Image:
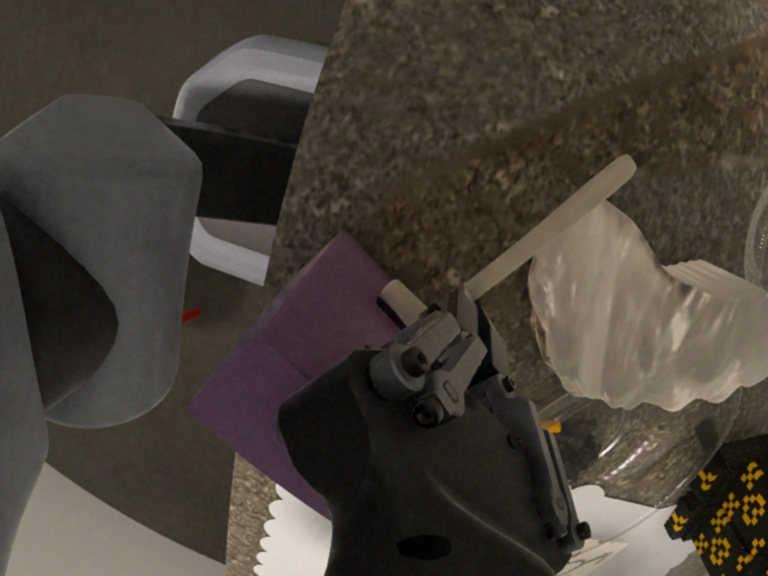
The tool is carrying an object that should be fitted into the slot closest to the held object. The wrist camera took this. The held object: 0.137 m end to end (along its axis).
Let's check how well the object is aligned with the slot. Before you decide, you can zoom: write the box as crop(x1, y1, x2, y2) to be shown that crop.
crop(230, 50, 660, 480)
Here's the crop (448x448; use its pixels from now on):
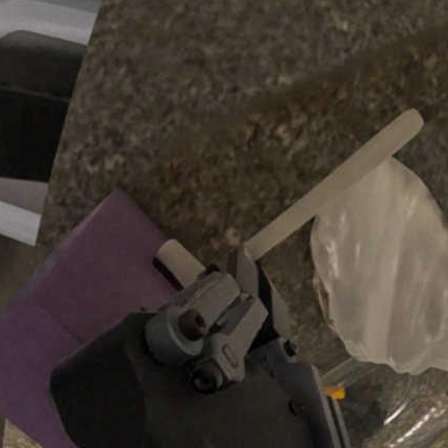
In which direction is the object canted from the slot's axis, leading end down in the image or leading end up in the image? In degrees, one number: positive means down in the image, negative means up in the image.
-1.0
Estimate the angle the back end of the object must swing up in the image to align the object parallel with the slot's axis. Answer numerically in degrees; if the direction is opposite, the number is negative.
1.0
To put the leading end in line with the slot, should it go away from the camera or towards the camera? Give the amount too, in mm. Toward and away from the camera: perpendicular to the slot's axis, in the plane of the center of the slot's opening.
Away, 11 mm
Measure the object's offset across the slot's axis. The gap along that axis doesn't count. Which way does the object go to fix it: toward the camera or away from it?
Away from the camera, 11 mm.
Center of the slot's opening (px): (190, 297)
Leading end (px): (192, 295)
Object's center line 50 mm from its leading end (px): (277, 231)
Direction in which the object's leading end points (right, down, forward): [-0.74, 0.60, 0.29]
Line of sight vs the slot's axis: 71.5°
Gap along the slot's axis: 5 mm
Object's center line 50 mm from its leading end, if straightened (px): (276, 229)
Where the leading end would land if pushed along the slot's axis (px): (184, 301)
